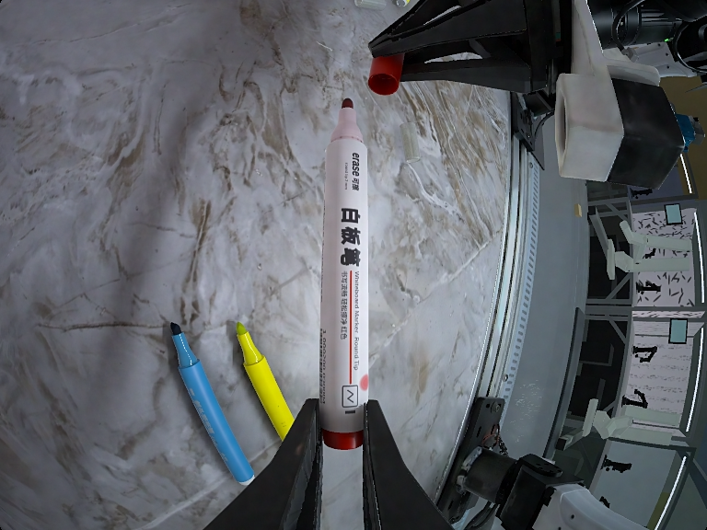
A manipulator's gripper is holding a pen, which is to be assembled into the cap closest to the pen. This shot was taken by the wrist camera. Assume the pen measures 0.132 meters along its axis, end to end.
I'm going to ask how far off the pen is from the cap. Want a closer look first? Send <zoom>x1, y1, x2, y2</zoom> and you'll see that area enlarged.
<zoom>250, 0, 420, 170</zoom>
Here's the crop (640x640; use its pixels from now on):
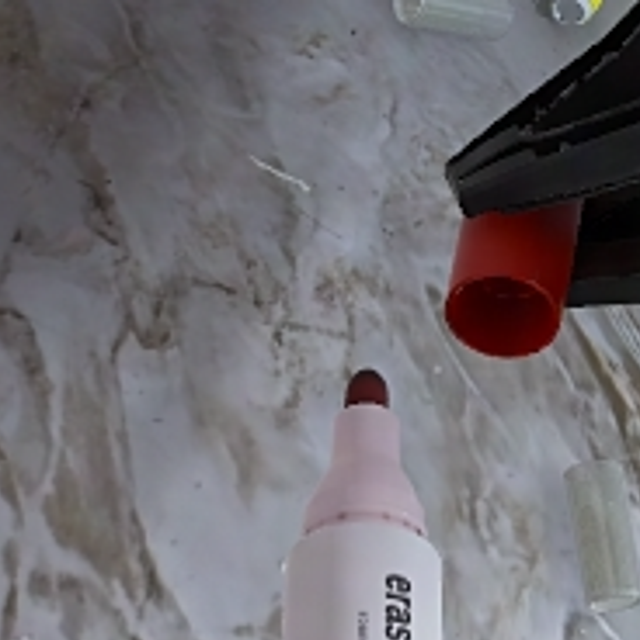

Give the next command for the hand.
Tilt the pen's back end 9.6° left and 4.8° closer to the camera, pivoting on its leading end. Move the pen 14 mm right and 9 mm farther from the camera. Then guide it straight in.
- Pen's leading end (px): (367, 371)
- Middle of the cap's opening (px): (502, 317)
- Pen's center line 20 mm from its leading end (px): (364, 511)
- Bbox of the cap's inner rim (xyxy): [451, 278, 553, 353]
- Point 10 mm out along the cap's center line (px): (493, 363)
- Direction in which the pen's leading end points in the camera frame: [0.01, -0.98, 0.18]
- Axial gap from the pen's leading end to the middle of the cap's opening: 26 mm
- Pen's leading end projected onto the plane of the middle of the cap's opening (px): (404, 242)
